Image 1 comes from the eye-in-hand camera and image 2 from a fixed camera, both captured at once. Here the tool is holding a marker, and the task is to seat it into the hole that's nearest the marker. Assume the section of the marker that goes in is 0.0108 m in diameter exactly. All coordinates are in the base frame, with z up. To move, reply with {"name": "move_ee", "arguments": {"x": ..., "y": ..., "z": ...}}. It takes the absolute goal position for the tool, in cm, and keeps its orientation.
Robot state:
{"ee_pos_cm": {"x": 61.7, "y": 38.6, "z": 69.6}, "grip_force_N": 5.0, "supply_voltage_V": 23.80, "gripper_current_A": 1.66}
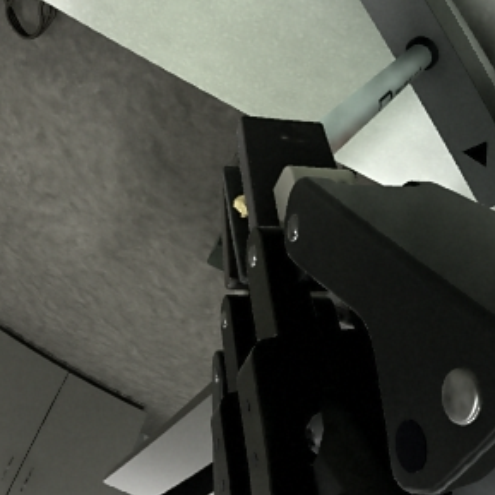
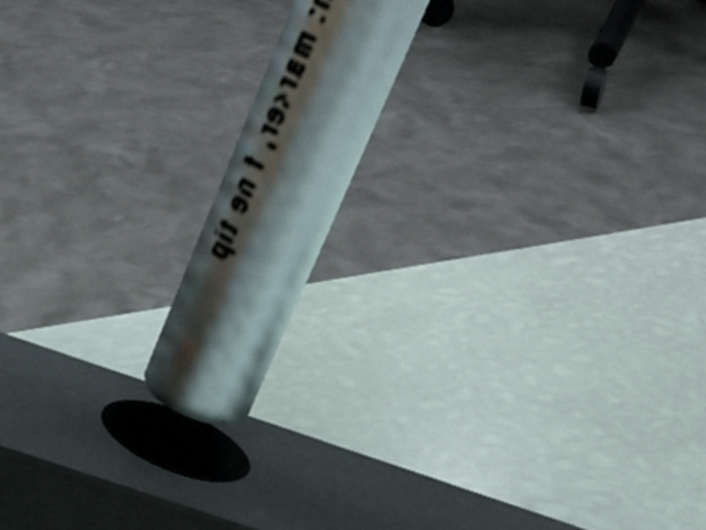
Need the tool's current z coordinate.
69.6
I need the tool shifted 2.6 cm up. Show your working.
Now at {"x": 61.7, "y": 38.6, "z": 69.6}
Move by {"x": 0.0, "y": 0.0, "z": 2.6}
x: 61.7 + 0.0 = 61.7
y: 38.6 + 0.0 = 38.6
z: 69.6 + 2.6 = 72.2
=> {"name": "move_ee", "arguments": {"x": 61.7, "y": 38.6, "z": 72.2}}
